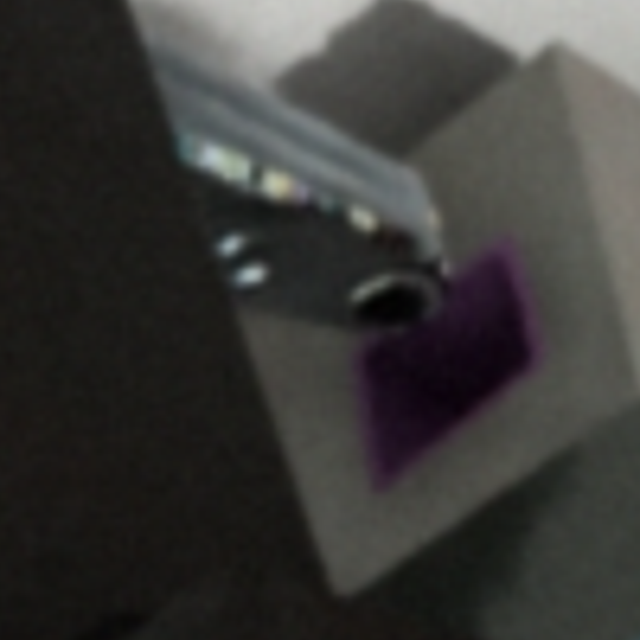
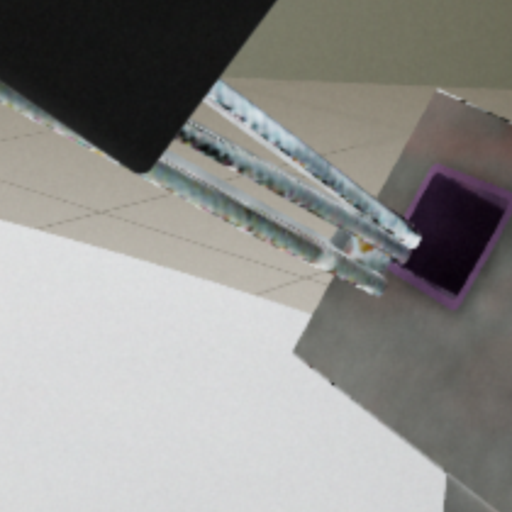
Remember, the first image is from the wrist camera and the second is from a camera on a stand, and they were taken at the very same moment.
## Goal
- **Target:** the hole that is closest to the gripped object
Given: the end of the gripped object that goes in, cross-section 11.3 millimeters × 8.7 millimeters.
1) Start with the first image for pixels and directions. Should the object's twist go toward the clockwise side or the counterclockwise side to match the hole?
counterclockwise
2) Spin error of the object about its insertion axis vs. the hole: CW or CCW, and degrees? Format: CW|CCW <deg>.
CW 4
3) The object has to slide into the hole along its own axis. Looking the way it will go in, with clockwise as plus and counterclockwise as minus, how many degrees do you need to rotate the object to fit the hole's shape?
-4°
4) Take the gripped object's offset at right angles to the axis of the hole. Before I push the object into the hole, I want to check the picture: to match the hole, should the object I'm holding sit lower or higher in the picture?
lower
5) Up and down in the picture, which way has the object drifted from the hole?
Up
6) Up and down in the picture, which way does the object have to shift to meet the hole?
Down
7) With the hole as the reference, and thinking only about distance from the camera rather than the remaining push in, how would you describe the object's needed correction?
Closer to the camera
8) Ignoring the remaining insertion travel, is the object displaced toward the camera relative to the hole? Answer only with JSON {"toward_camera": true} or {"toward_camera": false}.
{"toward_camera": false}
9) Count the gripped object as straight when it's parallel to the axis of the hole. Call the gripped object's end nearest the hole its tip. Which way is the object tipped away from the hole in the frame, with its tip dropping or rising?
rising
